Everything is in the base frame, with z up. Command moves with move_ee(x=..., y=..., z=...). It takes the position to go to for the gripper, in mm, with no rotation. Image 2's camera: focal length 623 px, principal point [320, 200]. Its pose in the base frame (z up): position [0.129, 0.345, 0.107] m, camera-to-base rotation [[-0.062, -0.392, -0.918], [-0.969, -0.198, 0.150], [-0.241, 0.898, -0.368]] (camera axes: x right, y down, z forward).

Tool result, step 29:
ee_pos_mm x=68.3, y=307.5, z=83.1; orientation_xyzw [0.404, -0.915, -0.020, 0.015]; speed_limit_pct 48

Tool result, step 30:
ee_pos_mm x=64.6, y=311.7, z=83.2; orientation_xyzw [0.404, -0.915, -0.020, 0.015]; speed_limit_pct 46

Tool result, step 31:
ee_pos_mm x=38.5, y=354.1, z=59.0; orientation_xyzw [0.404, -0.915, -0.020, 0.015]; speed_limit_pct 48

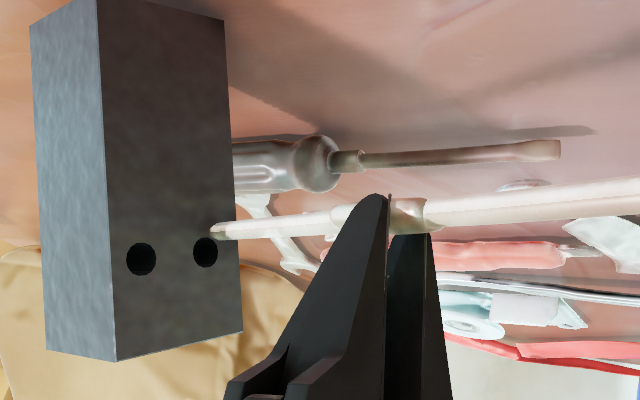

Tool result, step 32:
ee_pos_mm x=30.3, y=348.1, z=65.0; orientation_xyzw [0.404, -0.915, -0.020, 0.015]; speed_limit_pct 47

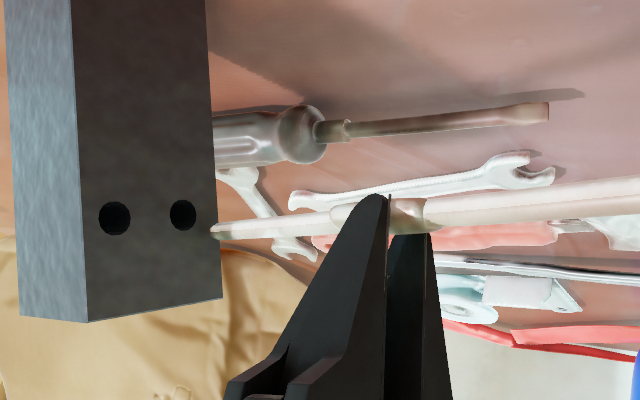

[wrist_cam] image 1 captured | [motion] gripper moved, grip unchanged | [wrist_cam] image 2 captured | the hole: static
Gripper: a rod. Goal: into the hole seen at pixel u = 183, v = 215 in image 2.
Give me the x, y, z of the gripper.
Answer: x=30.3, y=348.1, z=65.0
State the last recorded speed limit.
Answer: 47%
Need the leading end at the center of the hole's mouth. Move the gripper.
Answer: move_ee(x=37.5, y=354.6, z=64.5)
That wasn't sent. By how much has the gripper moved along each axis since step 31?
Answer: x=-8.2, y=-6.0, z=6.0
